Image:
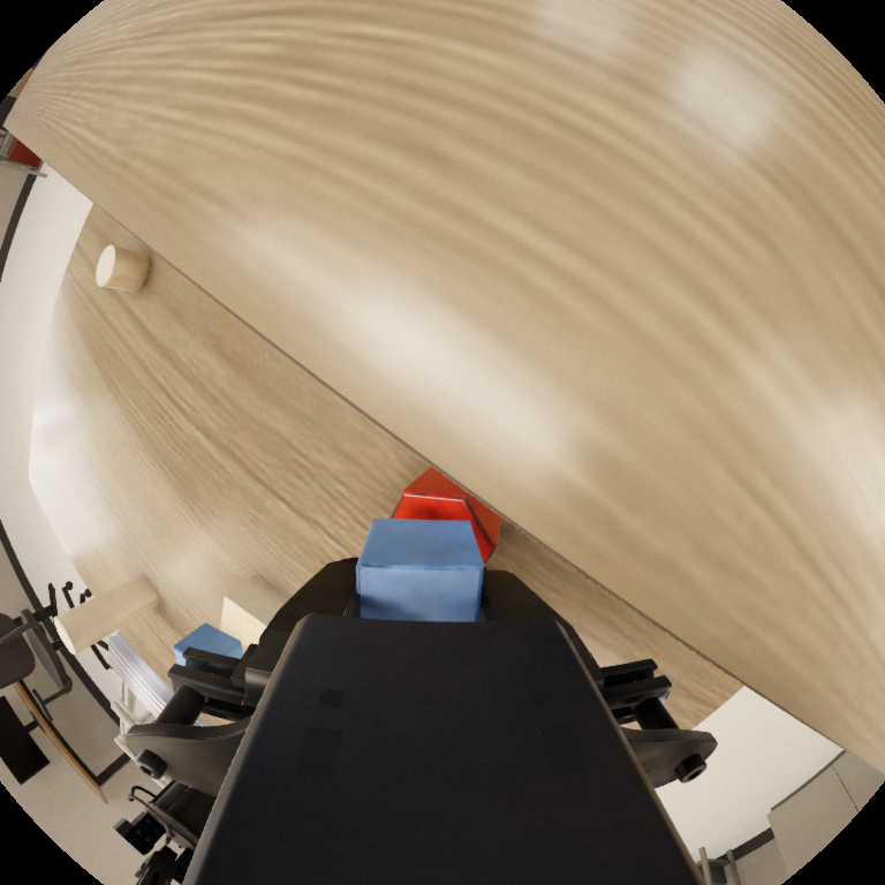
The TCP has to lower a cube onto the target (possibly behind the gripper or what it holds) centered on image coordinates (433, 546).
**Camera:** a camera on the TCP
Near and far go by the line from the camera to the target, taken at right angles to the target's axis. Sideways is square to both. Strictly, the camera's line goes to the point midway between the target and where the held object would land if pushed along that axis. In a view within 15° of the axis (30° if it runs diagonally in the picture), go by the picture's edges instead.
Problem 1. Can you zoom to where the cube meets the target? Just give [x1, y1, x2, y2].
[340, 440, 550, 650]
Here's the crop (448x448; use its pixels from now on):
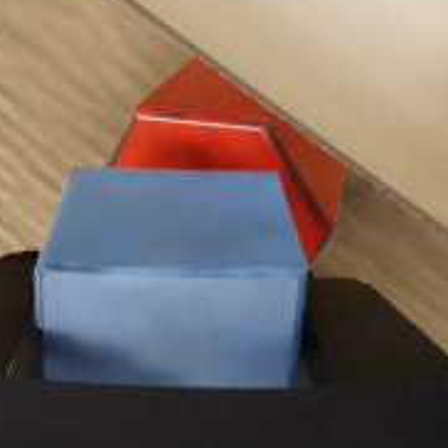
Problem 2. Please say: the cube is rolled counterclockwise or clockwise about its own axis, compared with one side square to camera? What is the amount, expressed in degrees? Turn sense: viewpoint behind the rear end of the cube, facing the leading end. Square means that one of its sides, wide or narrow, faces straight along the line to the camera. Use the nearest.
Clockwise, 1°
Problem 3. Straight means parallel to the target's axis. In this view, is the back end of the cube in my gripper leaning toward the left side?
No
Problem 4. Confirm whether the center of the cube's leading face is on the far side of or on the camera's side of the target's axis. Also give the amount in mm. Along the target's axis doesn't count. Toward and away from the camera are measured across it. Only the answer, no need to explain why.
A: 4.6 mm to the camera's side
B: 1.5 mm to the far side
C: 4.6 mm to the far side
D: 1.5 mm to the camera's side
D
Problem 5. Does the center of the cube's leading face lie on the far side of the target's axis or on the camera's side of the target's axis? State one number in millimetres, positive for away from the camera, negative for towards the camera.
-1.5
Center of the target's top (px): (198, 227)
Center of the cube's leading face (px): (169, 267)
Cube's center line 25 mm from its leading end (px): (169, 366)
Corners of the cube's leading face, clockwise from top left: (68, 163), (277, 170), (262, 357), (71, 351)
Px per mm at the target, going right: 6.2
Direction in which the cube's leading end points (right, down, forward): [-0.05, -0.15, 0.99]
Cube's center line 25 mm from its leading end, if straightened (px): (112, 360)
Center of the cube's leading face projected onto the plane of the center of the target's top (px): (199, 217)
